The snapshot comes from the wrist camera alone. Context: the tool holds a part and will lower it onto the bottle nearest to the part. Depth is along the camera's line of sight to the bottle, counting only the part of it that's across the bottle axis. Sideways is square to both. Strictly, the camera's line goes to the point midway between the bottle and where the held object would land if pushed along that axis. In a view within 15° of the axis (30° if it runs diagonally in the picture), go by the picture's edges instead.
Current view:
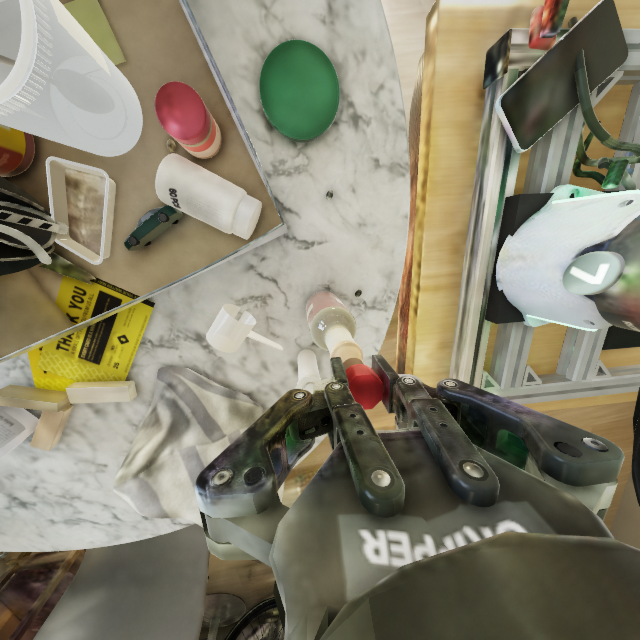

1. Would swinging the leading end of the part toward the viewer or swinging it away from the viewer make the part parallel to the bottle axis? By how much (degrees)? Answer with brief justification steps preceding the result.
Leading end at (358, 380)
10 mm back along its center line: (362, 388)
If it were straight, that would be at (363, 389)
The difference has a component of 1.3 px toward the viewer
At about 1.38 px/mm, that's 1.3 / 1.38 = 0.9 mm
Its tail end leans asin(0.9 / 10) = 5° that way, so its leading end points away from the viewer
Answer: Toward, 5°
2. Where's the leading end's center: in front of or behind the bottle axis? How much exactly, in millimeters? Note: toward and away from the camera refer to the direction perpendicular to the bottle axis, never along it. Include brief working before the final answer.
Leading end at (358, 380), bottle at (352, 368)
Gap along the axis ≈ 19.1 mm
Pushed straight on, it lands at (351, 366)
Its miss has a component of 1.9 px toward the viewer
Scale that way ≈ 1.2 px/mm
Offset = 1.9 / 1.2 = 1.6 mm
Answer: In front, 1.6 mm
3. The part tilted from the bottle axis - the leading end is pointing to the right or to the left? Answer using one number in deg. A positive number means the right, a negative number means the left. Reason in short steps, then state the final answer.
Leading end at (358, 380)
10 mm back along its center line: (362, 388)
If it were straight, that would be at (363, 389)
The difference has a component of 0.2 px to the left
At about 1.64 px/mm, that's 0.2 / 1.64 = 0.1 mm
Its tail end leans asin(0.1 / 10) = 1° that way, so its leading end points to the right
Answer: 1
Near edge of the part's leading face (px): (351, 365)
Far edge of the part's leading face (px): (366, 395)
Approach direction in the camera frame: [-0.11, -0.30, 0.95]
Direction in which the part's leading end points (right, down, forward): [-0.06, -0.22, 0.97]
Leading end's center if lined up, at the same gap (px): (359, 382)
